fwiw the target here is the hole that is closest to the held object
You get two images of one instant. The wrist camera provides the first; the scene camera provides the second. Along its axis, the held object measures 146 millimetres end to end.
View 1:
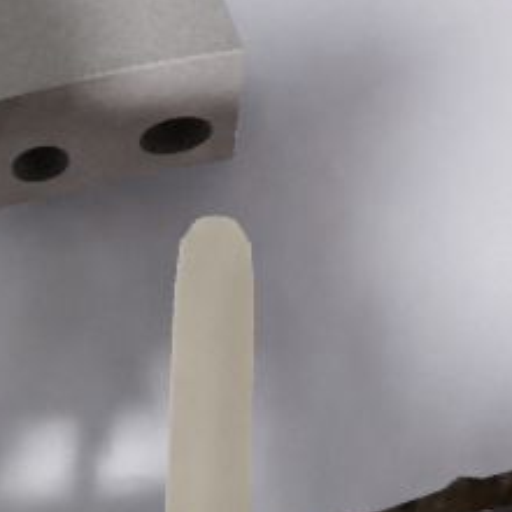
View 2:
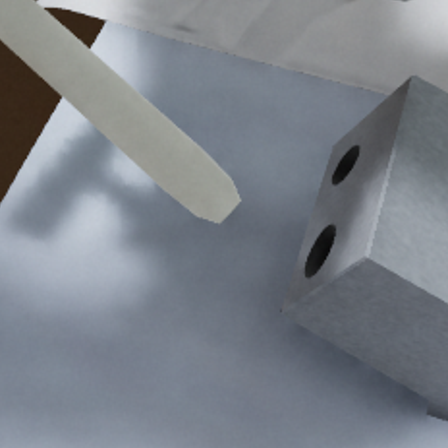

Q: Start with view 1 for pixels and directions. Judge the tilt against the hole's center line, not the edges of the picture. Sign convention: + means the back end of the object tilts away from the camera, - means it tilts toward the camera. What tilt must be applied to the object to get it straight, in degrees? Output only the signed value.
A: +3
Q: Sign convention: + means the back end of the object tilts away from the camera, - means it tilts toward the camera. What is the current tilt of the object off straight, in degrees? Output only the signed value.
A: -3
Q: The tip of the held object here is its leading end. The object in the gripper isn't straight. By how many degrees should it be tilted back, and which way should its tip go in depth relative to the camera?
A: 3°, tip toward the camera
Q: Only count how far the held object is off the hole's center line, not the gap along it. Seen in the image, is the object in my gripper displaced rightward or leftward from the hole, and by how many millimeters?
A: Rightward, 2.1 mm
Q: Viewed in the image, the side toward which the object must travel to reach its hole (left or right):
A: Left
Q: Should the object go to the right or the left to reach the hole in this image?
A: The left
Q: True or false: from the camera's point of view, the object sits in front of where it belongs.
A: False
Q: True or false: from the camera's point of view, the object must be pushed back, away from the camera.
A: False
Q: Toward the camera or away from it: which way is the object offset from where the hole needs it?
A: Away
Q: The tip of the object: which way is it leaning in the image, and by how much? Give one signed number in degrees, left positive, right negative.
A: -15°
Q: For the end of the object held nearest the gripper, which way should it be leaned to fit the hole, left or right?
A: right
